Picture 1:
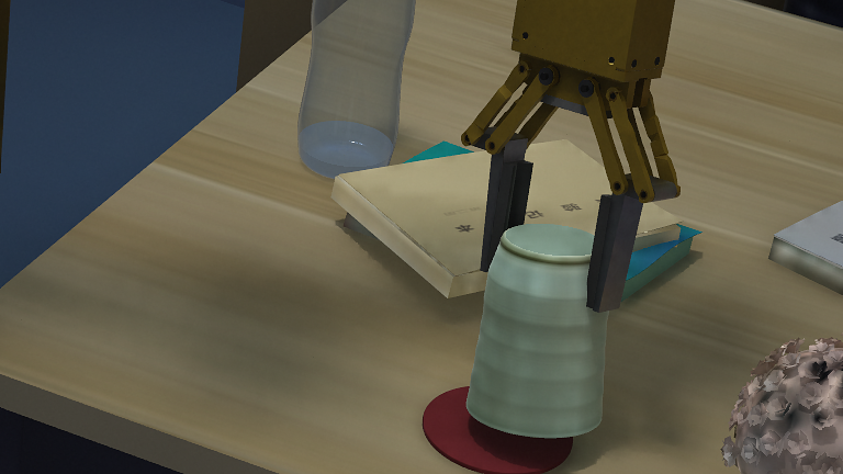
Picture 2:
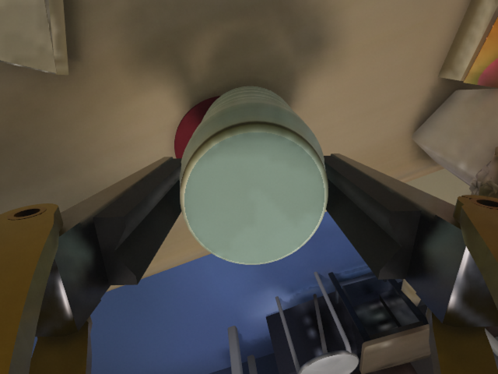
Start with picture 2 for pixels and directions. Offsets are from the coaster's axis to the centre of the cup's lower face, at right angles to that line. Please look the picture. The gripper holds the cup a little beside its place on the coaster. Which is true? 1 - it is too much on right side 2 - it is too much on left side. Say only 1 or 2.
1
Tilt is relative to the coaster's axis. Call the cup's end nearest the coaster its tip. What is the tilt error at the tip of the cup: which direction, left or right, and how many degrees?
Right, 5.1°
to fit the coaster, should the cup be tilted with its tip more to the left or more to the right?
left
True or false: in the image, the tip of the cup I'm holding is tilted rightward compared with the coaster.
True
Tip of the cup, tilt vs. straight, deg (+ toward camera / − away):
-9.8°
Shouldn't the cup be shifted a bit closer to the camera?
No
